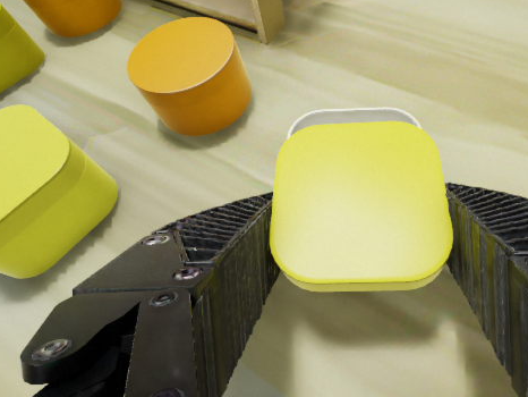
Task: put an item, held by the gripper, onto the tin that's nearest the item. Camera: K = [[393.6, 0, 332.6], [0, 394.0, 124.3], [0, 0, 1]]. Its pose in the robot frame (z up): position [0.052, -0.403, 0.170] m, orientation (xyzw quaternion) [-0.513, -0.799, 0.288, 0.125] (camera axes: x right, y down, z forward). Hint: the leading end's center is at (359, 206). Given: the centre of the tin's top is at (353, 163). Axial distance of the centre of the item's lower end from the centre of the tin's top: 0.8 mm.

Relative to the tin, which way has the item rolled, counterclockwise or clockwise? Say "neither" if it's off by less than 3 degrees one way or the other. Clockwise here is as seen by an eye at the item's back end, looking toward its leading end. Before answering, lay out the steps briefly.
Across its leading end, its midline runs from (279, 208) to (441, 203)
Matched to the tin, that would run from (279, 207) to (441, 204)
So it's rolled about 1° counterclockwise
Final answer: neither

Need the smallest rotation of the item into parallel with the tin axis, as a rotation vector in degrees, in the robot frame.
[1, -1, 0]

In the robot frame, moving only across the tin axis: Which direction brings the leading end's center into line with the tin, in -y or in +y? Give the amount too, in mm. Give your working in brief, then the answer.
Move right ≈ -0.3 mm, along [-0.50, 0.87, 0.00]
Move away from the camera ≈ 17.3 mm, along [-0.87, -0.50, 0.00]
y: -0.3 × 0.87 + 17.3 × -0.5 = -8.9 mm
Final answer: -y, 8.9 mm

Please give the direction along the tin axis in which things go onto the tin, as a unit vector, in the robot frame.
[0.00, 0.00, -1.00]

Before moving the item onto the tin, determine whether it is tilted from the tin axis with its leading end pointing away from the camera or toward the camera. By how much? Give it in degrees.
away, 1 degree

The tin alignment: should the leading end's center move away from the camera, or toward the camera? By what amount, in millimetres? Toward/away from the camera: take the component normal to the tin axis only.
away, 17.3 mm

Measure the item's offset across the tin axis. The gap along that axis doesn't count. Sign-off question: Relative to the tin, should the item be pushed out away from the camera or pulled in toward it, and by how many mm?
Out away from the camera, 17.3 mm

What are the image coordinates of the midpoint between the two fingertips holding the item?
(360, 220)

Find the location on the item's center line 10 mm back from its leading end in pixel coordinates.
(358, 193)

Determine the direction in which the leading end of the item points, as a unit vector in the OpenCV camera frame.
[0.09, 0.57, 0.82]

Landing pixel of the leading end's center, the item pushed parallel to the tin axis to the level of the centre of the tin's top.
(359, 207)

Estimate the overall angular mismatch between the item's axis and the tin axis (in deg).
2 degrees
